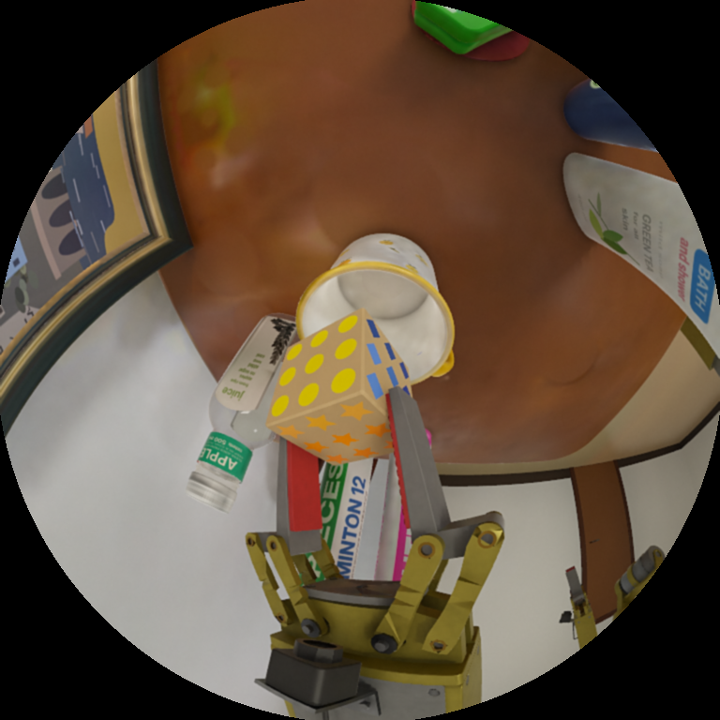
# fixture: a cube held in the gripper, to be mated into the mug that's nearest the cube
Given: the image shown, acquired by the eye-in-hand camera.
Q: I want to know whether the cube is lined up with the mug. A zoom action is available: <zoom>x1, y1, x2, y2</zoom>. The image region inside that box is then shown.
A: <zoom>180, 170, 520, 510</zoom>
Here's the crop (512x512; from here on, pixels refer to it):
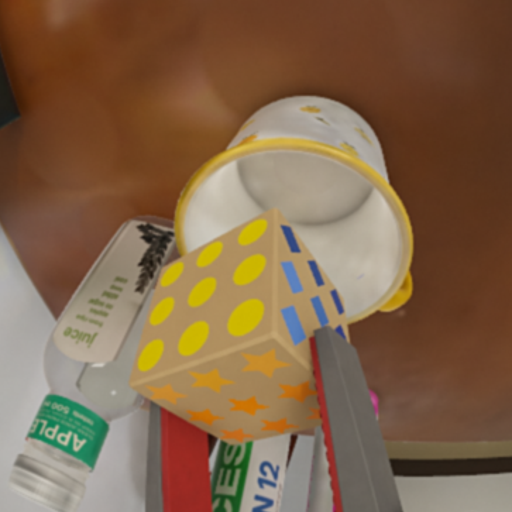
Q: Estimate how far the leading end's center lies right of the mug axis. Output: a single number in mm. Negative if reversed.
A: -11.6
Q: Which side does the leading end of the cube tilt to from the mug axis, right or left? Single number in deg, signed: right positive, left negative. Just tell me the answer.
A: -8.0
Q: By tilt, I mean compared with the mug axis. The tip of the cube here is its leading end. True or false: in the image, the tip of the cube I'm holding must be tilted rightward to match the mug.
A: True
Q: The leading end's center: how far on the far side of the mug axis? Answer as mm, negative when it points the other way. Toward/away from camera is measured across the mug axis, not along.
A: +8.0
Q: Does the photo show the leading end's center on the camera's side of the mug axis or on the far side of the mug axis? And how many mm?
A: far side, 8.0 mm
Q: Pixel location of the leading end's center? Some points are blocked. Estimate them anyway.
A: [254, 283]
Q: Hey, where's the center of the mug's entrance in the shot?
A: [289, 253]
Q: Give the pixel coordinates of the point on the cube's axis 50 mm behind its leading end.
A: [248, 390]
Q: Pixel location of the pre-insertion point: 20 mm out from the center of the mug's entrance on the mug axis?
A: [283, 286]
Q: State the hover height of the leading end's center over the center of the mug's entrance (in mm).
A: 13.9 mm
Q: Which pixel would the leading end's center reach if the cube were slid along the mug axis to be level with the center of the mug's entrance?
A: [260, 261]
